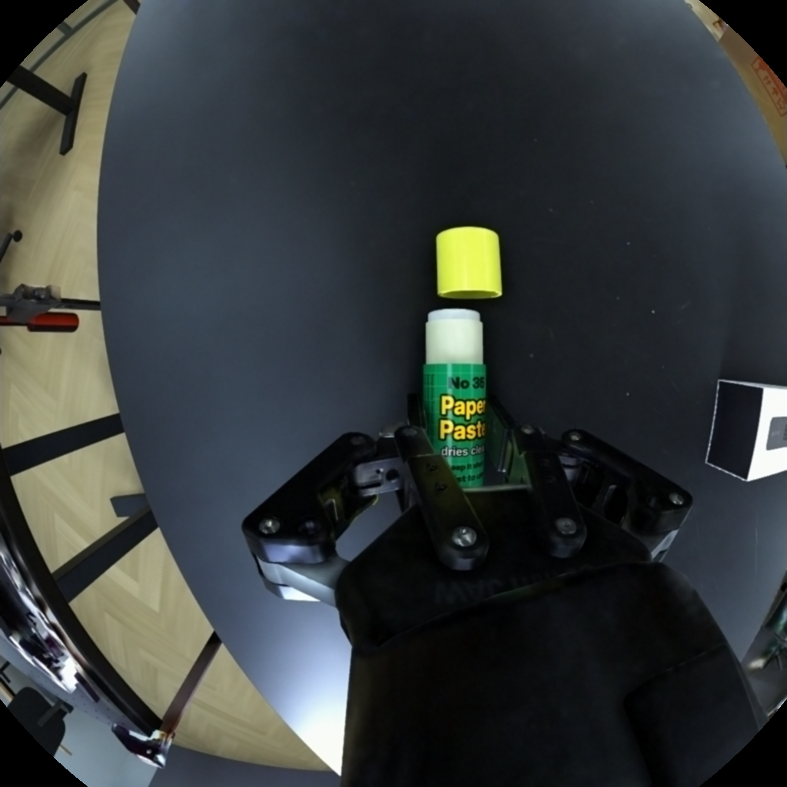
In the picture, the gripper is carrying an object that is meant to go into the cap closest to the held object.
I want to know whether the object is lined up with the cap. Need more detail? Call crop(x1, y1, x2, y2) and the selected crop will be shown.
crop(340, 270, 580, 510)
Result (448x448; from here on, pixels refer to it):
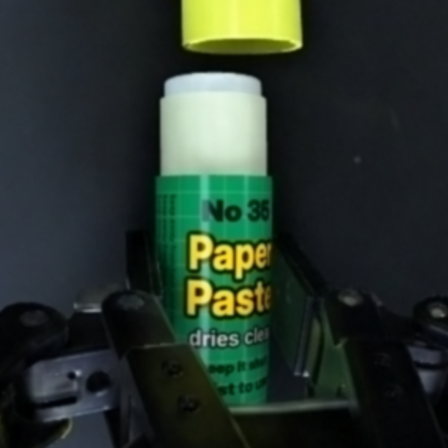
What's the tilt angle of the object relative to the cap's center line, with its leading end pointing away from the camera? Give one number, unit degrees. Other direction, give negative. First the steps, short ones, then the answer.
If it were straight, the object would be seen about 85° from end-on
It's seen about 79° from end-on
Its back end leans 85 - 79 = 6° toward the camera, so its leading end points away from the camera
Answer: 6
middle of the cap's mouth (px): (242, 46)
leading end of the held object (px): (212, 81)
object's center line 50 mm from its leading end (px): (213, 276)
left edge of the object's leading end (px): (164, 82)
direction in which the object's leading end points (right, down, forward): [0.00, -1.00, -0.05]
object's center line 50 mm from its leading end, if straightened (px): (213, 273)
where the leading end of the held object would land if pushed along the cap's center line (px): (211, 47)
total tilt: 5 deg
